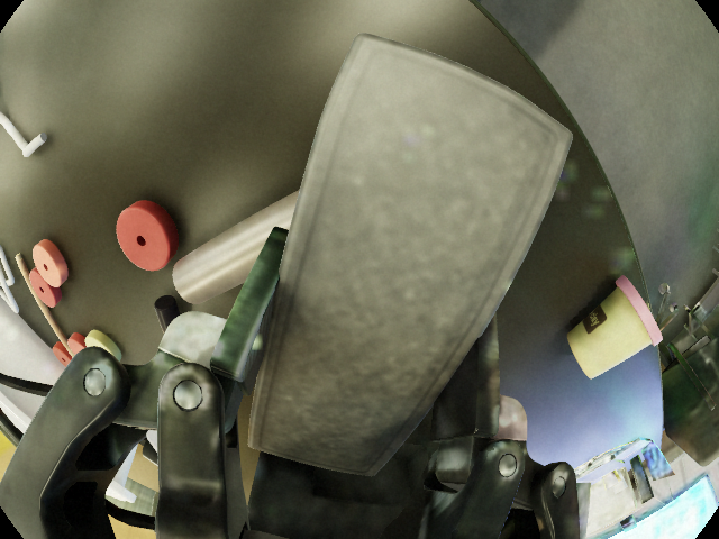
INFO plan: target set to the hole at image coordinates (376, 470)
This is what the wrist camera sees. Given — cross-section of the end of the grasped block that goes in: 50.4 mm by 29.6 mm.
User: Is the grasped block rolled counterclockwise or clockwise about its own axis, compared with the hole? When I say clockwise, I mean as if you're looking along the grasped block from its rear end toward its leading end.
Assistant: Clockwise
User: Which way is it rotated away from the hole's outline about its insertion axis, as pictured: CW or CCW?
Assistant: CW
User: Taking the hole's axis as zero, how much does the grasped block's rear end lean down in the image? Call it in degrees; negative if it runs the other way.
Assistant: -9
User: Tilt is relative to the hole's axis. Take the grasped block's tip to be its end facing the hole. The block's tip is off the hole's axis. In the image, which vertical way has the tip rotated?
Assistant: Down
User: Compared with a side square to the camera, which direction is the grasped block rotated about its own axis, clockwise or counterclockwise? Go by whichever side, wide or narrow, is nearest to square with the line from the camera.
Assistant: Counterclockwise
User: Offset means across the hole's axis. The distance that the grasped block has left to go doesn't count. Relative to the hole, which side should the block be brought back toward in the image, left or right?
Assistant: Right
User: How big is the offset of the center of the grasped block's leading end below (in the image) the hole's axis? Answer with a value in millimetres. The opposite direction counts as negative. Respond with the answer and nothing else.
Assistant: -9.7
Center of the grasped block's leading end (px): (315, 436)
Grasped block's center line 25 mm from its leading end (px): (331, 400)
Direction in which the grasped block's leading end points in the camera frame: [-0.33, 0.87, 0.37]
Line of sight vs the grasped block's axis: 35 degrees
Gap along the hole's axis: 5.4 mm
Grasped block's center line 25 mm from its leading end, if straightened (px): (330, 409)
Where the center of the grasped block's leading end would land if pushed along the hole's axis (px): (312, 441)
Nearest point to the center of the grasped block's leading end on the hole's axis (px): (381, 466)
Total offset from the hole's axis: 29.7 mm
